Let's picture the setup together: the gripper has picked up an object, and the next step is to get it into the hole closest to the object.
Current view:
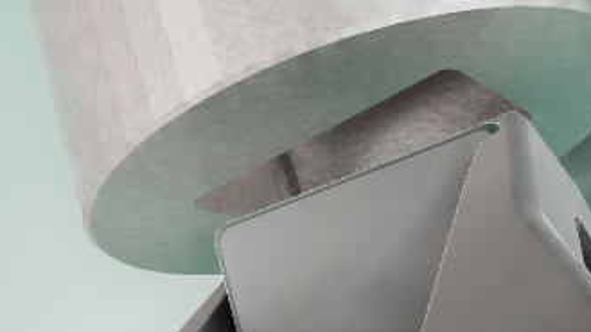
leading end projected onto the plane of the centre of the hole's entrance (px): (366, 152)
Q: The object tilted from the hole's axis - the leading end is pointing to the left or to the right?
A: right
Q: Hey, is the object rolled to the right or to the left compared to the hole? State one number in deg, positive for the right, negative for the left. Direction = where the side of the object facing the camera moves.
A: 9.9
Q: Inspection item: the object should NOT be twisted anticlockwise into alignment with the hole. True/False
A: False
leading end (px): (382, 197)
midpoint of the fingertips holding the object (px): (400, 227)
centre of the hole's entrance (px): (367, 160)
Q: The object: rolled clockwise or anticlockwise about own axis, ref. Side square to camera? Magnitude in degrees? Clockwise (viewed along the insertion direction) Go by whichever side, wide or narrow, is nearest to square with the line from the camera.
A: 12.7 degrees anticlockwise
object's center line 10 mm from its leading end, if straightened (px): (410, 278)
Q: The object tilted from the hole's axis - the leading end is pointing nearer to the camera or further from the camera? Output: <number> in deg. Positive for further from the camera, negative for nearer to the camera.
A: -0.4
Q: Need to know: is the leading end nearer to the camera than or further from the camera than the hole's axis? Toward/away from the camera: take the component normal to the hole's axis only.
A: nearer
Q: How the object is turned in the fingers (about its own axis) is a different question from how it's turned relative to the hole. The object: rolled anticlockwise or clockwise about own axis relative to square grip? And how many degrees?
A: 10.3 degrees clockwise
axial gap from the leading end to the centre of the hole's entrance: 0.006 m
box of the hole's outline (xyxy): [185, 65, 539, 236]
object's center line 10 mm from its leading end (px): (407, 279)
